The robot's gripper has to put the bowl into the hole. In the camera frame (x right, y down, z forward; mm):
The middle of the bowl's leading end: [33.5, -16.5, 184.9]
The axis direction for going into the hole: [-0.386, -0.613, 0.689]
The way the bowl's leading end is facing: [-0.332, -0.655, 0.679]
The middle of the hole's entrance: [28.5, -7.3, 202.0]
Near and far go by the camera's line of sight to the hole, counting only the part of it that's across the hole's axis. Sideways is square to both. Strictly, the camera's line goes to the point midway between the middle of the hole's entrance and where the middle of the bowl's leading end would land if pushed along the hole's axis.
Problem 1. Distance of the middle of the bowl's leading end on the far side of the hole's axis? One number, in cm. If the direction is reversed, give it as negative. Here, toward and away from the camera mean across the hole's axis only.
-1.35

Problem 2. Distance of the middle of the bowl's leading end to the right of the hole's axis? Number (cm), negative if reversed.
1.24

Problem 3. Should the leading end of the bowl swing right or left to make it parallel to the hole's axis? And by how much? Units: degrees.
4 degrees left
